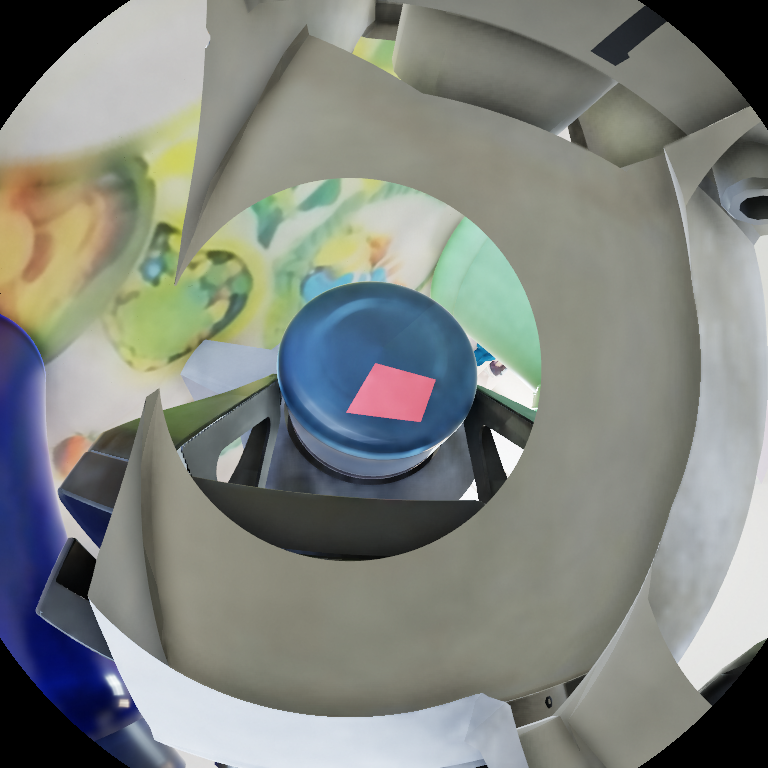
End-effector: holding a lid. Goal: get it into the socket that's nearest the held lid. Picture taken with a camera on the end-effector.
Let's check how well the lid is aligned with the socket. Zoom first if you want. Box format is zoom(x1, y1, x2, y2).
zoom(240, 210, 530, 500)
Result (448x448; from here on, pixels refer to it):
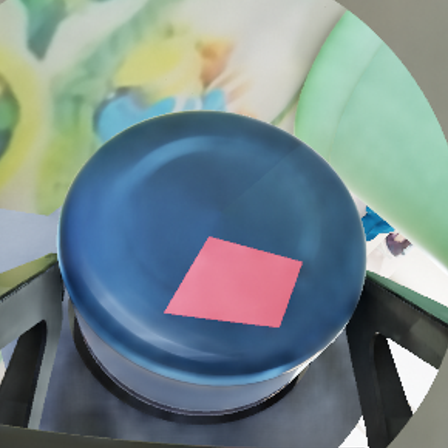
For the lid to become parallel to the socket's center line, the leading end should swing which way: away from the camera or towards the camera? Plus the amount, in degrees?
8.4° towards
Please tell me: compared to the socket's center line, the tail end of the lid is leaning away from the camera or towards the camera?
towards
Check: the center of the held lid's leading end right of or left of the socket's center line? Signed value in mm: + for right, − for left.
0.6
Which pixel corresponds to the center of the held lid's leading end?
(200, 293)
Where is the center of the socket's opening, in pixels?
(196, 302)
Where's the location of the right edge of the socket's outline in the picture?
(319, 328)
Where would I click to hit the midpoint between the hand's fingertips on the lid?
(210, 283)
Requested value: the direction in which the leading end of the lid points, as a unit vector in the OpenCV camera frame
[-0.15, 0.47, 0.87]
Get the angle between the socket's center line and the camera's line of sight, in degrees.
33.4
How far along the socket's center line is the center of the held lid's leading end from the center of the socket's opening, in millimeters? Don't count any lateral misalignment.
6.2 mm
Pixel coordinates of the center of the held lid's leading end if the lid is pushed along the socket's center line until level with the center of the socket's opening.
(198, 304)
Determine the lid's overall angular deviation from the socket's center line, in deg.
8.5
